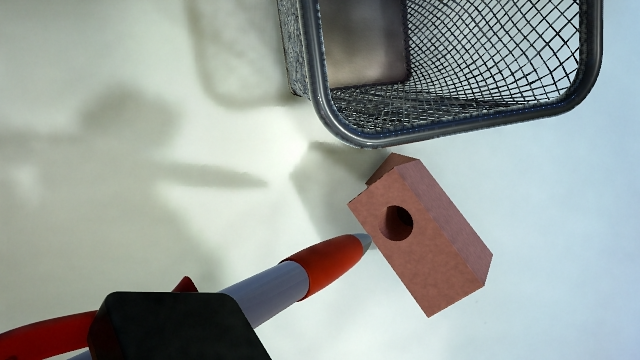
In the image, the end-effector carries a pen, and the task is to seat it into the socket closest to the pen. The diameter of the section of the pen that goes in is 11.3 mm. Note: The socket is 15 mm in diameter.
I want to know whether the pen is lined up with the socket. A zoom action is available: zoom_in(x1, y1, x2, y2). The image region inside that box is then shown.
zoom_in(310, 150, 450, 290)
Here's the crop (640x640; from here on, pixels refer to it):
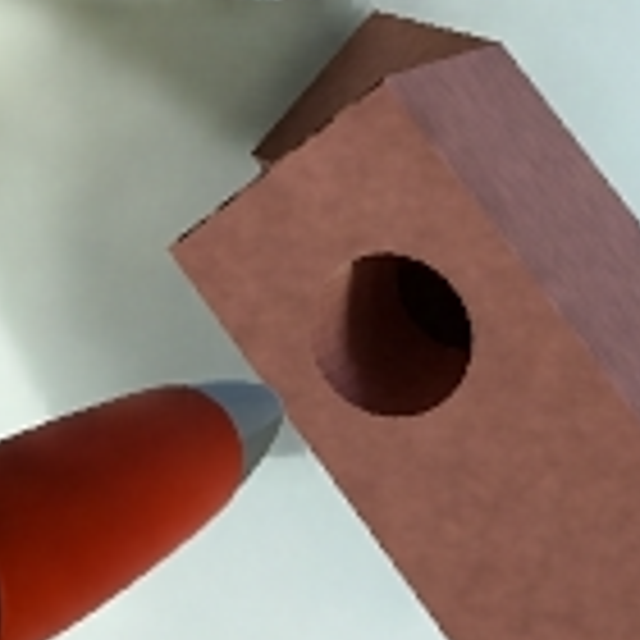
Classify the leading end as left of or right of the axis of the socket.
left
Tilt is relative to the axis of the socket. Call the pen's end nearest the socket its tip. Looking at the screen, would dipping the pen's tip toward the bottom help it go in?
No
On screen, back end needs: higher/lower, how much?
Lower, 3°
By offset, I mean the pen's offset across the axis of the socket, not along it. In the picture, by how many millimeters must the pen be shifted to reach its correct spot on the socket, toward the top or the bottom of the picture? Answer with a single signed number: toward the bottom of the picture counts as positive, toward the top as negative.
-1 mm
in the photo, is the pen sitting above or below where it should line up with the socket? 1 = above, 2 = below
2
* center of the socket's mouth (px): (389, 335)
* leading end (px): (259, 409)
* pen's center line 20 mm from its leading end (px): (163, 461)
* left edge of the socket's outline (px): (308, 327)
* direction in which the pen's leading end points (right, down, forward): [0.43, -0.06, 0.90]
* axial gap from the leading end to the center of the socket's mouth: 25 mm
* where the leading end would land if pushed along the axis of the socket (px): (351, 346)
